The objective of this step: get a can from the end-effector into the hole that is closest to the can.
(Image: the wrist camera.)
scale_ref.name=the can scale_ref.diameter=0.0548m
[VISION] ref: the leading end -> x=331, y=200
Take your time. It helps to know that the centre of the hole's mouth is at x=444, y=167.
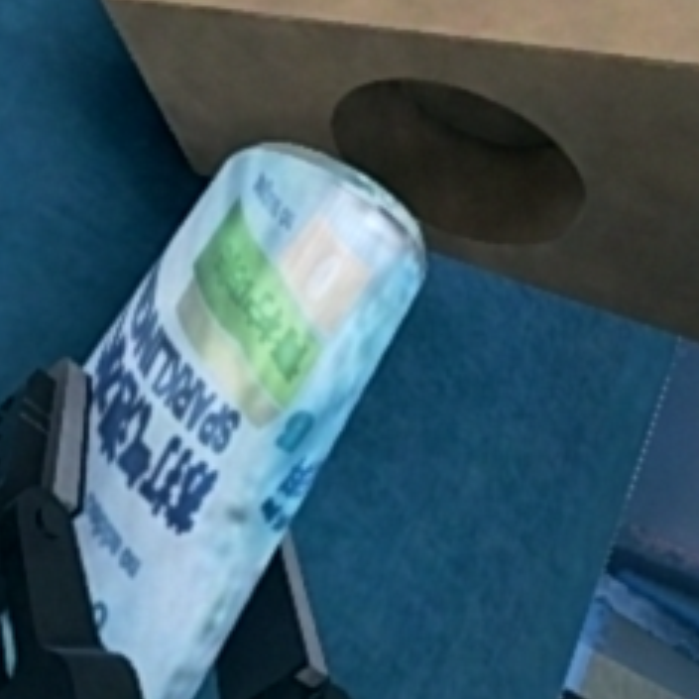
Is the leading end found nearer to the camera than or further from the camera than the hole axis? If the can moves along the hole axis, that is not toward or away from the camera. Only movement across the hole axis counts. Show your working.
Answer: Leading end at x=331, y=200, hole at x=444, y=167
Gap along the axis ≈ 11.7 mm
Pushed straight in, it lands at x=352, y=167
Its miss has a component of 42.4 px further from the camera
Scale that way ≈ 2.19 px/mm
Offset = 42.4 / 2.19 = 19.4 mm
Final answer: further
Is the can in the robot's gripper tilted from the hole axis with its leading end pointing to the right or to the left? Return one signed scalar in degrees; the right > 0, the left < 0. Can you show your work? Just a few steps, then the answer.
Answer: Leading end at x=331, y=200
50 mm back along its center line: x=226, y=368
If it were straight, that would be at x=227, y=365
The difference has a component of 1.0 px to the left
At about 4.51 px/mm, that's 1.0 / 4.51 = 0.2 mm
Its rear end leans asin(0.2 / 50) = 0° that way
Final answer: 0
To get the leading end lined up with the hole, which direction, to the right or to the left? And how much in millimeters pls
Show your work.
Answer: Leading end at x=331, y=200, hole at x=444, y=167
Gap along the axis ≈ 11.7 mm
Pushed straight in, it lands at x=352, y=167
Its miss has a component of 78.9 px to the left
Scale that way ≈ 4.35 px/mm
Offset = 78.9 / 4.35 = 18.1 mm
Final answer: 18.1 mm right
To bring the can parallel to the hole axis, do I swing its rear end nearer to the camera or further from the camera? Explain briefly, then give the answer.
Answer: If it were straight, the can would be seen about 63° from end-on
It's seen about 68° from end-on
Its rear end leans 68 - 63 = 5° further from the camera, so its leading end points nearer to the camera
Final answer: nearer
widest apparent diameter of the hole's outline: 270 px
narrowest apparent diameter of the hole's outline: 140 px
